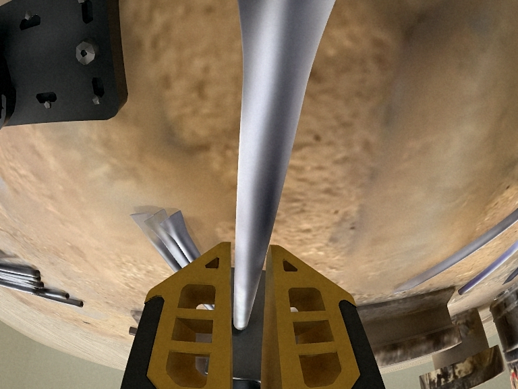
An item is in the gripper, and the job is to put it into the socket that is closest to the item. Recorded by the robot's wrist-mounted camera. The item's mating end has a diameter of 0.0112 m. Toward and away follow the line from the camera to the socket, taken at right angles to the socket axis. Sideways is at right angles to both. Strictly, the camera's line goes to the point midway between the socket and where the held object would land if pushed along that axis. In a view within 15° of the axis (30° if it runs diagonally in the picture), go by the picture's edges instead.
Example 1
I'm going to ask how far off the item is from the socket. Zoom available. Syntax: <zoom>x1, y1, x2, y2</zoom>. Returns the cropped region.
<zoom>190, 270, 290, 370</zoom>
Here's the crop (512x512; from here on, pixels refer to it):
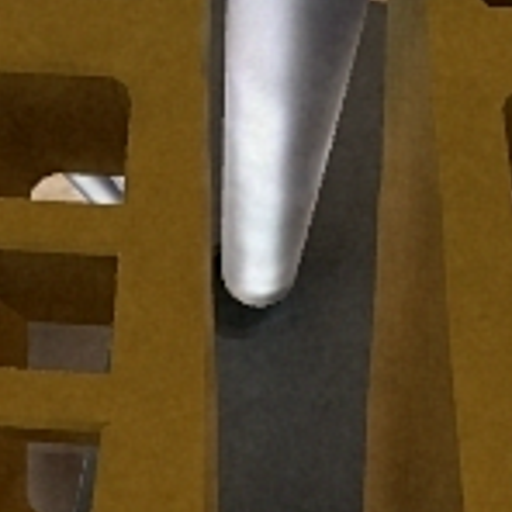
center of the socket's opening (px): (238, 288)
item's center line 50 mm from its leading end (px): (270, 191)
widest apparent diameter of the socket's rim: 88 px
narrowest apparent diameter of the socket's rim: 80 px
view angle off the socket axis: 18 degrees
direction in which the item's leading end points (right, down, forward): [-0.09, 0.64, 0.76]
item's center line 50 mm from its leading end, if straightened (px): (214, 155)
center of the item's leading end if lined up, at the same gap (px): (237, 287)
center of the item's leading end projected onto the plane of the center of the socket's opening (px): (259, 273)

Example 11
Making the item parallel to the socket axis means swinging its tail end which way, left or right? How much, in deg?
left, 5 degrees

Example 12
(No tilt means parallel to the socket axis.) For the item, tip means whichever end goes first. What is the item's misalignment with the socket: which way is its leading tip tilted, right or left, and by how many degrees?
Left, 5 degrees

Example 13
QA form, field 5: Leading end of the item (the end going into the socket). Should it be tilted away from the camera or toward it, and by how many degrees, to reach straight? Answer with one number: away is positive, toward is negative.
-8°

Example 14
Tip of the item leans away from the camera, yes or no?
Yes
